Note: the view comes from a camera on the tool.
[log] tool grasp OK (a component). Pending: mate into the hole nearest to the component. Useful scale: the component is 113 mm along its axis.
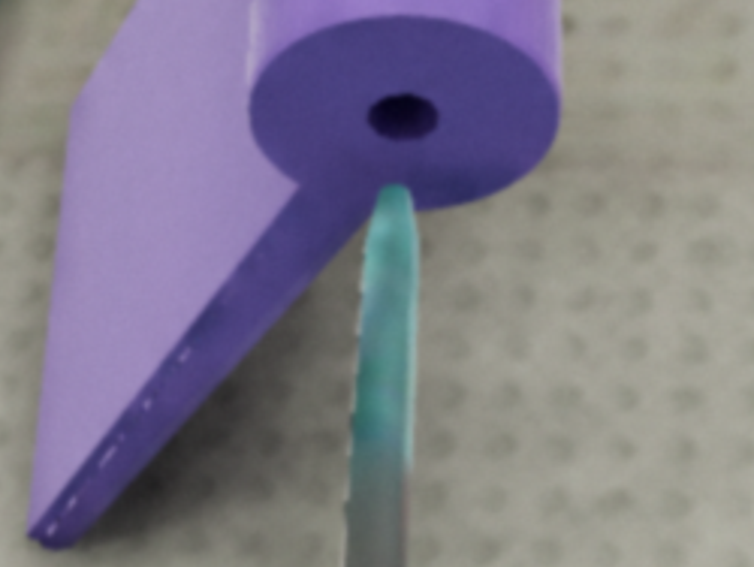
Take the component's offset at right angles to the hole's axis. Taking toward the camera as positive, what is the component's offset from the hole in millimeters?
-4.8 mm

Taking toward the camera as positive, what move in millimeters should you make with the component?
4.8 mm
